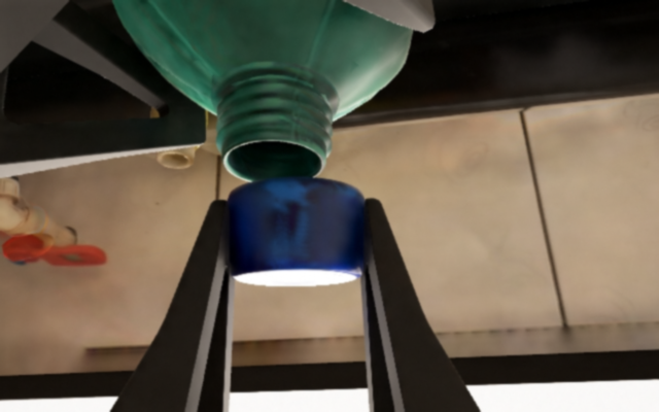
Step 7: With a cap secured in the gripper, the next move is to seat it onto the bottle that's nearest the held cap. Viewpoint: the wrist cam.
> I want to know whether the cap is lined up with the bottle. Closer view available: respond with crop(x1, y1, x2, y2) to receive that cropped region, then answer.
crop(200, 100, 440, 340)
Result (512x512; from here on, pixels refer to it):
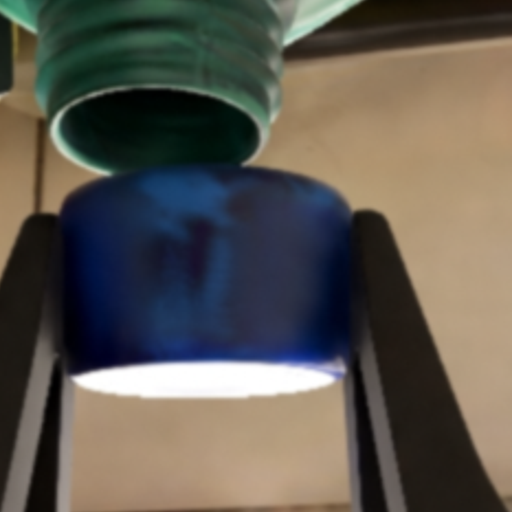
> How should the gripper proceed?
Swing the cap's tail end 6° towards the camera, pivoting on its leading end. Shift the cap 6 mm left. Then guide it straight on.
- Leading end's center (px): (207, 211)
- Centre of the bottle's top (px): (159, 138)
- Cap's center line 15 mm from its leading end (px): (207, 336)
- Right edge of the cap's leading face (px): (351, 212)
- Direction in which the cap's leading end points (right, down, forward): [-0.02, -0.96, 0.28]
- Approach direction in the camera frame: [-0.02, -0.93, 0.37]
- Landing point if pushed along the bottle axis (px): (207, 136)
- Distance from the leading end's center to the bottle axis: 6 mm
